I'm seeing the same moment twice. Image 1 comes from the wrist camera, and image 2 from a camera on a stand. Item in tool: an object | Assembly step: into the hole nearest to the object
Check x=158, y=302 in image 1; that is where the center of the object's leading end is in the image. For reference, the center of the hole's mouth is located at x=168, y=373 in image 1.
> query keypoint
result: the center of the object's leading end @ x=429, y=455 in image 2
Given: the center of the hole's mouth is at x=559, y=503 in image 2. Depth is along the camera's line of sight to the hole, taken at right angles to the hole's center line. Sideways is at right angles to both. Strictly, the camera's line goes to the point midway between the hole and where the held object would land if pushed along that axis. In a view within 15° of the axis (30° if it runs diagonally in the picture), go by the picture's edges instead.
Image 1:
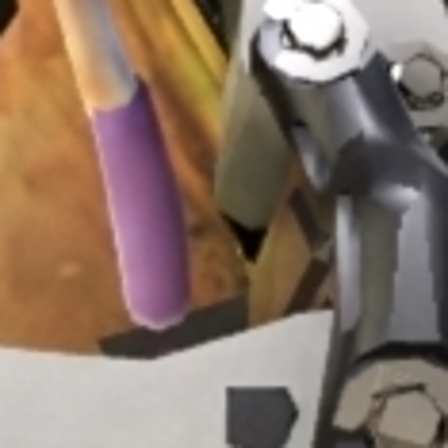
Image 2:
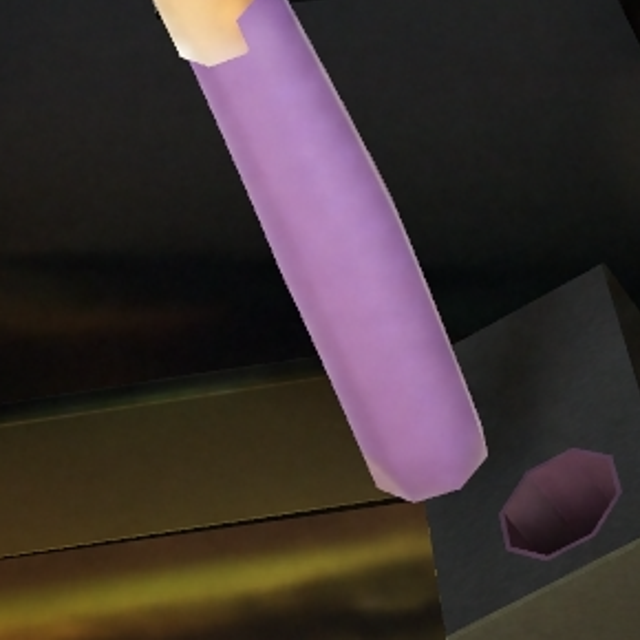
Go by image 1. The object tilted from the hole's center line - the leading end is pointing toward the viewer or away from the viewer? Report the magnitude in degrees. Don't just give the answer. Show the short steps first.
Leading end at x=158, y=302
50 mm back along its center line: x=141, y=147
If it were straight, that would be at x=133, y=95
The difference has a component of 43.8 px toward the viewer
At about 3.27 px/mm, that's 43.8 / 3.27 = 13.4 mm
Its back end leans asin(13.4 / 50) = 16° that way, so its leading end points away from the viewer
So: away, 16°
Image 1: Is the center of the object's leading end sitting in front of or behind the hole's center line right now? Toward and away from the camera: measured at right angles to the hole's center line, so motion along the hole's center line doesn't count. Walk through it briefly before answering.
Image 1: leading end at x=158, y=302, hole at x=168, y=373
Image 2: leading end at x=429, y=455, hole at x=559, y=503
Let g be the gap along the axis, d the offset away from image 1's camera, and s the offset to the right in image 1
s ≈ -0.3 mm
In image 1 it looks 14.6 mm out along the axis: 0.68 g + 0.73 d = 14.6
In image 2 it looks -7.5 mm across the axis (right is positive): -0.85 d + 0.53 s = -7.5
Solving: g = 12.2 mm, d = 8.6 mm
So: behind
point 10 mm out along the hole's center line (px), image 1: x=164, y=340
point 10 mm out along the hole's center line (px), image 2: x=511, y=443
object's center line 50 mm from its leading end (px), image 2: x=280, y=87
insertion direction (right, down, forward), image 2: [0.55, 0.70, 0.46]
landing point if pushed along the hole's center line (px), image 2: x=488, y=526
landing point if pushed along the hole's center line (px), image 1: x=163, y=344
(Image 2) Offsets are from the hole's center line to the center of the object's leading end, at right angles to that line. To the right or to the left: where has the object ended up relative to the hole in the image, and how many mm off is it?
To the left, 7.4 mm
